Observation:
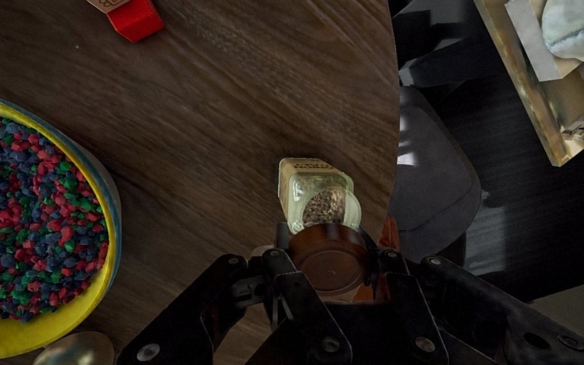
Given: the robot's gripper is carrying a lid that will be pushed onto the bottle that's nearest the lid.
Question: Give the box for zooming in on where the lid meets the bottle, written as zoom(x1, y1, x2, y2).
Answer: zoom(220, 130, 390, 300)
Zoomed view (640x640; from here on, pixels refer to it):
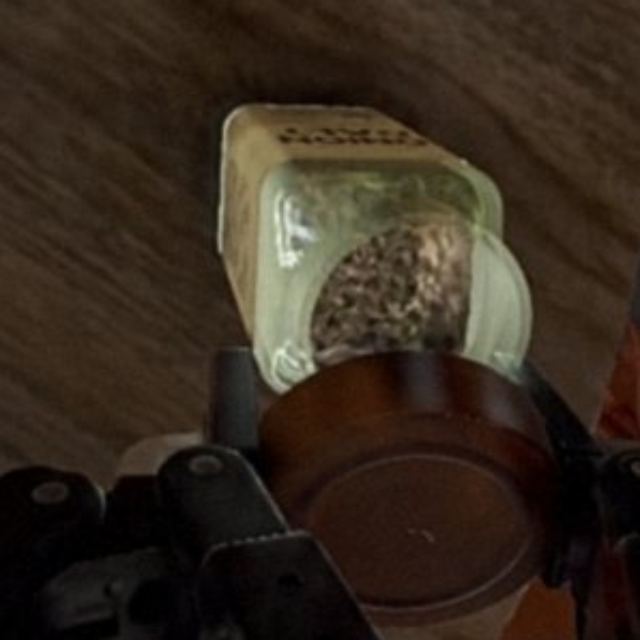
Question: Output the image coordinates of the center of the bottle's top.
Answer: (416, 329)
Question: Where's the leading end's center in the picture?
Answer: (396, 465)
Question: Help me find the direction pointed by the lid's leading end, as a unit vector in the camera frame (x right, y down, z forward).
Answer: [-0.04, -0.53, 0.85]
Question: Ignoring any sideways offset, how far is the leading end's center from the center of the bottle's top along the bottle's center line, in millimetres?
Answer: 14 mm
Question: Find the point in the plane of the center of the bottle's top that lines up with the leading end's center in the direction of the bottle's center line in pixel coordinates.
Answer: (373, 423)
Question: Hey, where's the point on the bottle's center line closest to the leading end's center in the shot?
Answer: (443, 363)
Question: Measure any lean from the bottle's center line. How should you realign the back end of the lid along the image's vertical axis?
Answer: Tilt it up
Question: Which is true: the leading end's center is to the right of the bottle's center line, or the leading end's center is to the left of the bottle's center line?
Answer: Left
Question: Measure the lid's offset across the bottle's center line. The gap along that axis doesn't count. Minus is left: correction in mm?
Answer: 7 mm
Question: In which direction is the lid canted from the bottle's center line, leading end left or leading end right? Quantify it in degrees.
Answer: Right, 6 degrees
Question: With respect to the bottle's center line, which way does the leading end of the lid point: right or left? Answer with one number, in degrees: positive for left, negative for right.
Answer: -6
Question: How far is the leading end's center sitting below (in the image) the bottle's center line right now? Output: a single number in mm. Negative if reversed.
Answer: 16
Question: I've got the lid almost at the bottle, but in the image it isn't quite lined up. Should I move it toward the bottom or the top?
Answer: top
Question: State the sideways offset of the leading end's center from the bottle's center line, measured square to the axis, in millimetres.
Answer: 17 mm
